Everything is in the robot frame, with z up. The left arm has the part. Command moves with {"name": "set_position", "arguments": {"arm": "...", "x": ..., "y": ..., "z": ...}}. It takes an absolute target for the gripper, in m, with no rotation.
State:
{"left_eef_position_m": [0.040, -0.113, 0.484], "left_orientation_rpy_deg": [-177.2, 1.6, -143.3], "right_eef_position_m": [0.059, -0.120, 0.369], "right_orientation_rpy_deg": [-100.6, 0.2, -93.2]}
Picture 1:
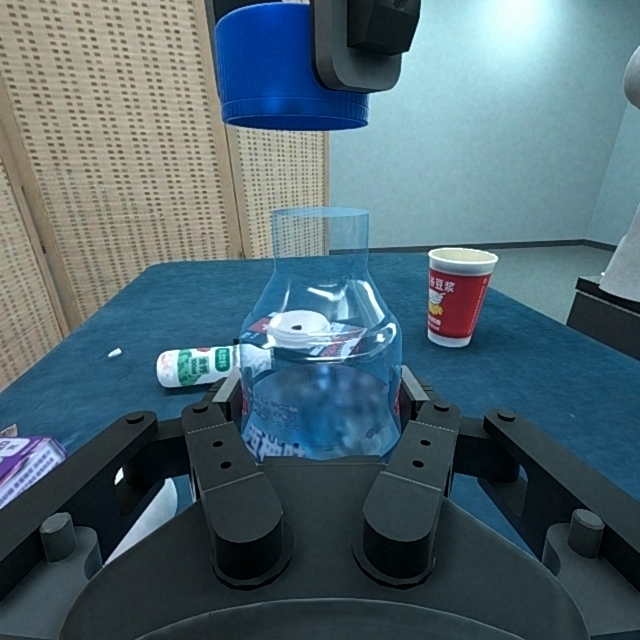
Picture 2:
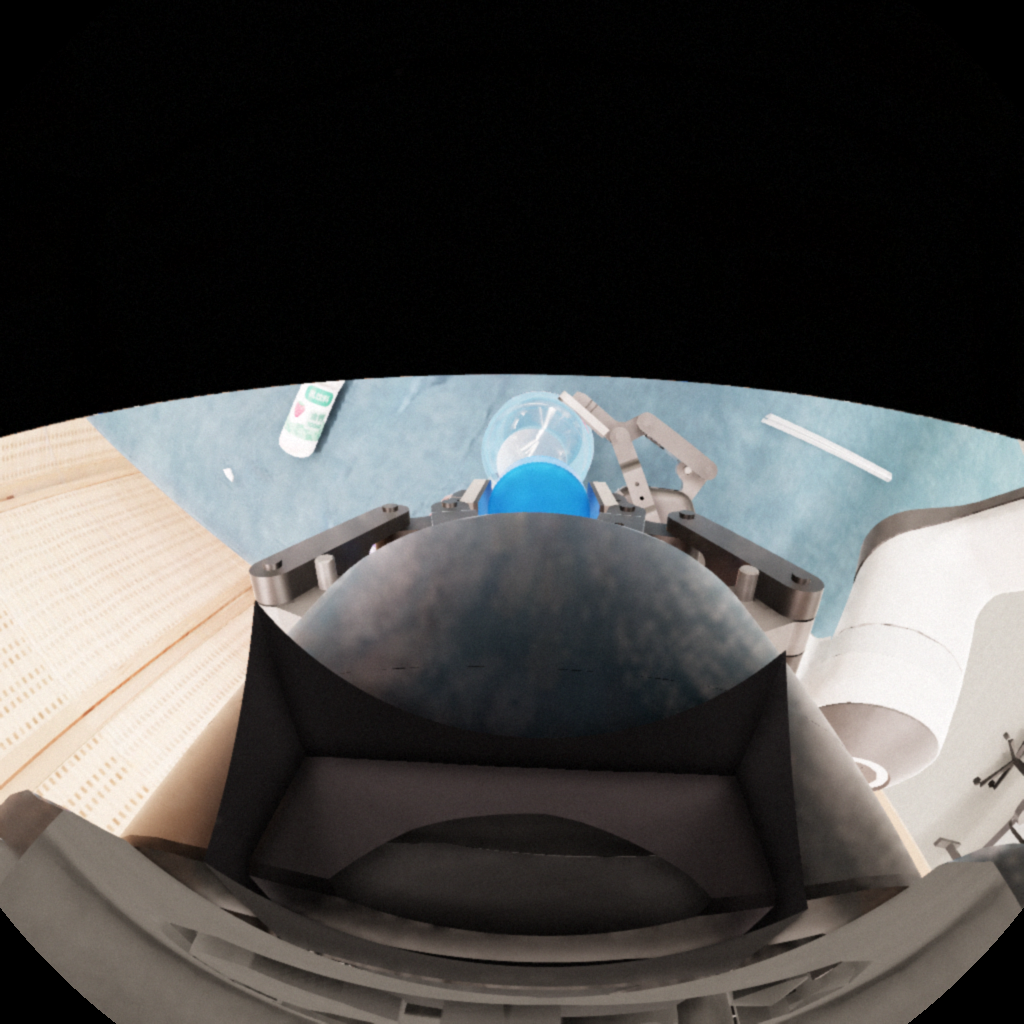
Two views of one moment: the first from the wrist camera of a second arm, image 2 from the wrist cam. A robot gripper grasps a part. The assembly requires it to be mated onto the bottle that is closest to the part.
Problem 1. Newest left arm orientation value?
[-177.2, 1.6, -143.3]
